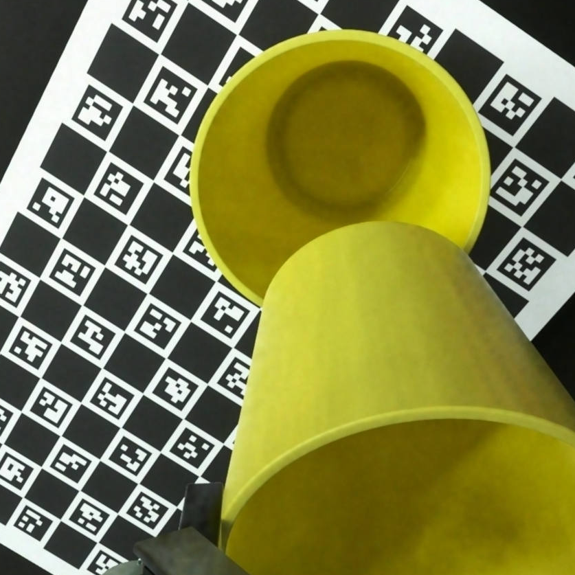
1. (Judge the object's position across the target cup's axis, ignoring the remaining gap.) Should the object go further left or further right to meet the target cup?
left

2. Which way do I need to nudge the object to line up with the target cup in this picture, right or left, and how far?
Left, 12.1 mm

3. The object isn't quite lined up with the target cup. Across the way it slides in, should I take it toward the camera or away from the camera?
toward

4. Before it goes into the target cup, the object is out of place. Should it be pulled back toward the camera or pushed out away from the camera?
Pulled back

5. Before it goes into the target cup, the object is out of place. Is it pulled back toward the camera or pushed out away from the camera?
Pushed out

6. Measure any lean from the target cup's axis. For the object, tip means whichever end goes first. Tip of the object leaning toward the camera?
Yes

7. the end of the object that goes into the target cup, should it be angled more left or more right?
right

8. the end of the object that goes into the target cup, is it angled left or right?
left
